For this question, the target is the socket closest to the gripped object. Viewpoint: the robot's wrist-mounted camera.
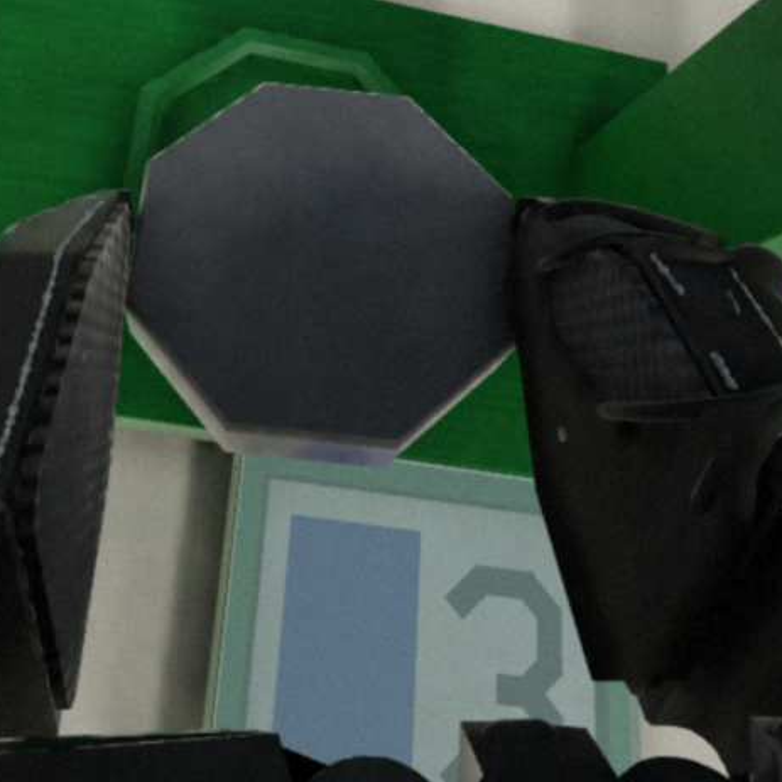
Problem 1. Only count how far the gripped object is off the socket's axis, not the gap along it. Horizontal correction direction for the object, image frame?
right
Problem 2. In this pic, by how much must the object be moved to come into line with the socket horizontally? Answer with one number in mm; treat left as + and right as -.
-4.0 mm
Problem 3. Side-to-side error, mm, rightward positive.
-4.0 mm
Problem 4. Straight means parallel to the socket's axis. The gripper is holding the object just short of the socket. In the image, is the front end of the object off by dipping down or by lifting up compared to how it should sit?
down
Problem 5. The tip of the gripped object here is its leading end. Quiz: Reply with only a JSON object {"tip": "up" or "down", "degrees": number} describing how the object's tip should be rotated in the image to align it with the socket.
{"tip": "up", "degrees": 4}
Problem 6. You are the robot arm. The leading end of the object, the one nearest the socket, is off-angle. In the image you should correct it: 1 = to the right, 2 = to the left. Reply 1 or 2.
2
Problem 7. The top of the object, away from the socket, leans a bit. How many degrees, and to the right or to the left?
9° to the left
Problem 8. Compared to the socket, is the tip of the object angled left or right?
Right.
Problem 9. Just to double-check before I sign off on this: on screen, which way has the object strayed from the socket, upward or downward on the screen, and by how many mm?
Downward, 27.2 mm
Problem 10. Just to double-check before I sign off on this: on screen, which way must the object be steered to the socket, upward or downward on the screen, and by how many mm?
Upward, 27.2 mm
